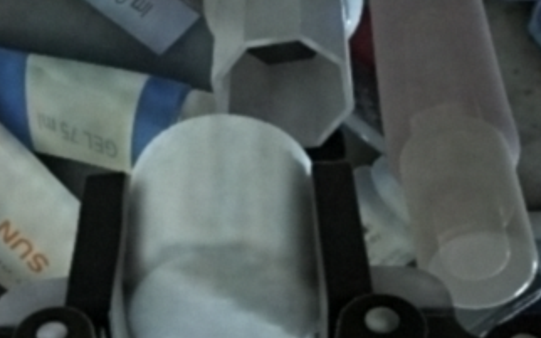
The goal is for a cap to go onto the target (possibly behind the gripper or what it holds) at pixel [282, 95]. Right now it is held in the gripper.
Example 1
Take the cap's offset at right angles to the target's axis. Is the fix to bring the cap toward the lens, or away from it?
Toward the lens, 3.1 mm.
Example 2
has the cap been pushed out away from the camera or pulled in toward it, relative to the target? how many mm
pushed out away from the camera, 3.1 mm
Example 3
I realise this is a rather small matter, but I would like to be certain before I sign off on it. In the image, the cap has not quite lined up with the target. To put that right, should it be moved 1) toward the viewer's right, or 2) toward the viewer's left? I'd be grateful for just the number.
1
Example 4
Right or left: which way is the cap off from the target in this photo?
It's off to the left.
